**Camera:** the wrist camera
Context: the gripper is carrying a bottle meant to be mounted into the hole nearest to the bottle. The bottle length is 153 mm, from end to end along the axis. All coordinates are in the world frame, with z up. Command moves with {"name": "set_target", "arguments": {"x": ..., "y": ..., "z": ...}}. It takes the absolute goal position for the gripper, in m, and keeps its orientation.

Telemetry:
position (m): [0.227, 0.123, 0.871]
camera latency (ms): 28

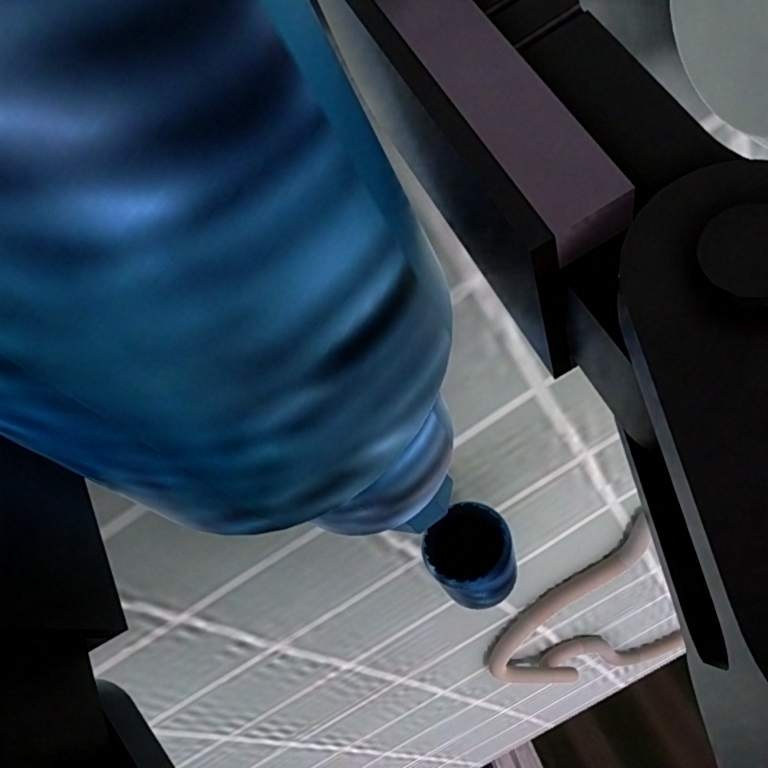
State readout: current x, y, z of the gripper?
[0.227, 0.123, 0.871]

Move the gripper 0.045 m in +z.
{"name": "set_target", "arguments": {"x": 0.227, "y": 0.123, "z": 0.916}}
